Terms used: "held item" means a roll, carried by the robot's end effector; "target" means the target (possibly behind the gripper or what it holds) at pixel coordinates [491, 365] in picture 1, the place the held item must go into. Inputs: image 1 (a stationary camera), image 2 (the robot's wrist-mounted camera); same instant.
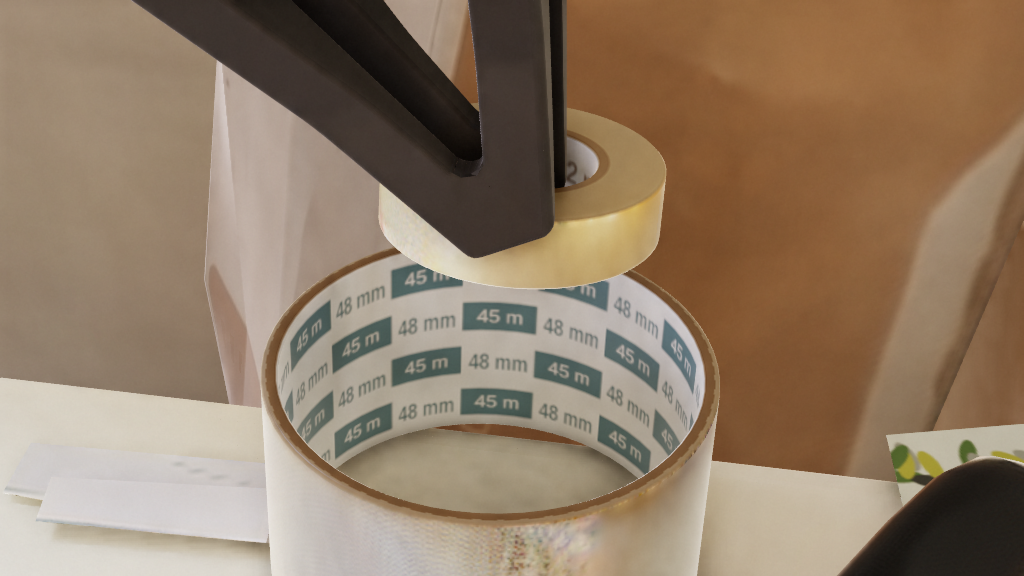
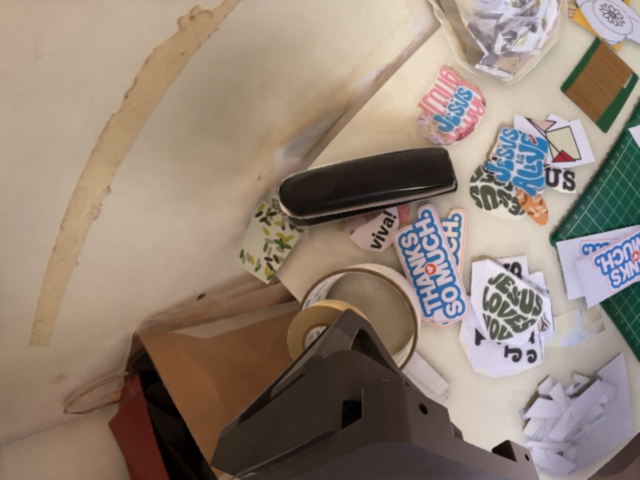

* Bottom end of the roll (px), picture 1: [519, 223]
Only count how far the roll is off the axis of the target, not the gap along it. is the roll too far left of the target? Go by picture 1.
no
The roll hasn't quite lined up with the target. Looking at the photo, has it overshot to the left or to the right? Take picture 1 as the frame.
It has overshot to the right.
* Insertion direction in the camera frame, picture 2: [0.34, 0.02, 0.94]
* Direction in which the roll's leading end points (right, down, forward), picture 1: [-0.06, 0.88, 0.47]
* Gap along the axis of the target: 30.6 mm
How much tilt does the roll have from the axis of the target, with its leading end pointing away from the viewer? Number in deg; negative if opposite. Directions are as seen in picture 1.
-8
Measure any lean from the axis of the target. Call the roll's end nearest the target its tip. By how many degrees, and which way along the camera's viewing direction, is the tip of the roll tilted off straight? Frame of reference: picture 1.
8° toward the camera
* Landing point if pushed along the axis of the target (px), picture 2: [349, 327]
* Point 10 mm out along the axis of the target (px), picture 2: [350, 334]
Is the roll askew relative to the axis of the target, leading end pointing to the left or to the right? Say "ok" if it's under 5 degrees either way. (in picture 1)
ok
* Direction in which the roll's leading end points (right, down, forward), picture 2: [0.44, -0.08, 0.89]
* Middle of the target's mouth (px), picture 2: [354, 330]
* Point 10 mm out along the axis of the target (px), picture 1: [492, 320]
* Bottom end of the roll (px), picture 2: [335, 340]
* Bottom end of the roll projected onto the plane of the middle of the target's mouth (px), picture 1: [513, 365]
